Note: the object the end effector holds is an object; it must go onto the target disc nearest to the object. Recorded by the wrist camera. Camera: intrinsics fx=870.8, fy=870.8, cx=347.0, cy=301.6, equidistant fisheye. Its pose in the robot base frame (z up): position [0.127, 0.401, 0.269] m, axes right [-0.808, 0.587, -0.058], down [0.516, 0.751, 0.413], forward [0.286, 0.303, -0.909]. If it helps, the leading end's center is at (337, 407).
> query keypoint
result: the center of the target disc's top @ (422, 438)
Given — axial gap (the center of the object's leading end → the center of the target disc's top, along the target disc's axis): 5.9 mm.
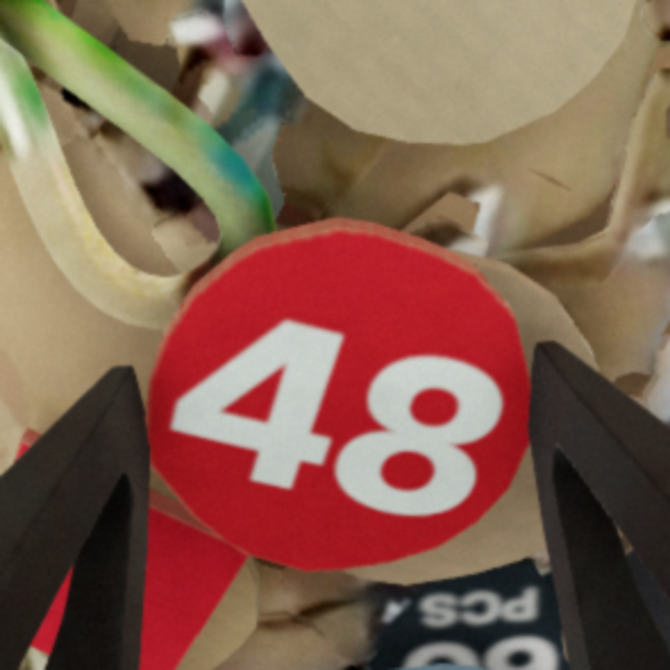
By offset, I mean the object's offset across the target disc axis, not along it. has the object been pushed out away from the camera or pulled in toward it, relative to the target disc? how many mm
pulled in toward the camera, 8.5 mm

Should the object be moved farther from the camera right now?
Yes

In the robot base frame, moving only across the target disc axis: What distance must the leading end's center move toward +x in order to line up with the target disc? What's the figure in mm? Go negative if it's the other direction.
-5.1

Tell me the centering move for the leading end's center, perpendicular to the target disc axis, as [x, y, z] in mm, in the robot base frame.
[-5.1, 14.5, 0.0]

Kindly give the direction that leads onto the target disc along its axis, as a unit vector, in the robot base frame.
[0.00, 0.00, -1.00]

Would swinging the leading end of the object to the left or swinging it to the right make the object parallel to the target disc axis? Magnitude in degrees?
Right, 6°

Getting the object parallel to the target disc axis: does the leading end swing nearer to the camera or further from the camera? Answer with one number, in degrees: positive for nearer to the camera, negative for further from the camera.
0

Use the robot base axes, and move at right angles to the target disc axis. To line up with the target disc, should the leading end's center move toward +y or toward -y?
+y

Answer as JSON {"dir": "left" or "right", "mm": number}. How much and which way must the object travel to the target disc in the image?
{"dir": "right", "mm": 12.8}
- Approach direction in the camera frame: [0.06, -0.41, 0.91]
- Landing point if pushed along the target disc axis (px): (339, 387)
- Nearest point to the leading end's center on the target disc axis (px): (423, 460)
